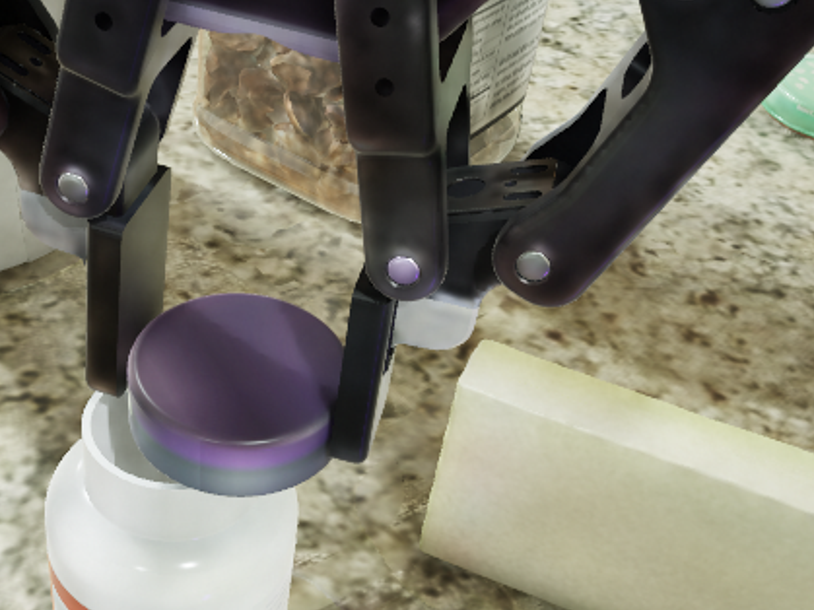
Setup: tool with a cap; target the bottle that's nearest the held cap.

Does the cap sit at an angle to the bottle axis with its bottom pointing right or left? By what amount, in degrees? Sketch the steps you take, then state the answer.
Bottom at [238, 415]
10 mm back along its center line: [240, 376]
If it were straight, that would be at [241, 375]
The difference has a component of 0.9 px left
At about 5.66 px/mm, that's 0.9 / 5.66 = 0.2 mm
Its upper end leans asin(0.2 / 10) = 1° that way, so its bottom points right
So: 1° right

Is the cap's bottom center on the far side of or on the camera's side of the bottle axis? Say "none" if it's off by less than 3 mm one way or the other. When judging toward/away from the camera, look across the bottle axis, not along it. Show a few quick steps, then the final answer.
Bottom at [238, 415], bottle at [175, 422]
Gap along the axis ≈ 4.7 mm
Pushed straight on, it lands at [237, 434]
Its miss has a component of 8.9 px towards the camera
Scale that way ≈ 3.75 px/mm
Offset = 8.9 / 3.75 = 2.4 mm
So: none

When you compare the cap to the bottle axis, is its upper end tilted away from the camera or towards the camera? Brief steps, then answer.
Bottom at [238, 415]
10 mm back along its center line: [240, 376]
If it were straight, that would be at [241, 375]
The difference has a component of 1.6 px towards the camera
At about 3.75 px/mm, that's 1.6 / 3.75 = 0.4 mm
Its upper end leans asin(0.4 / 10) = 2° that way, so its bottom points away from the camera
So: Towards

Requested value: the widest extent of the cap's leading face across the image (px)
216

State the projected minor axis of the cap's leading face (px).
155

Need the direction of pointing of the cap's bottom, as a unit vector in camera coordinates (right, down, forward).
[-0.10, 0.69, 0.71]
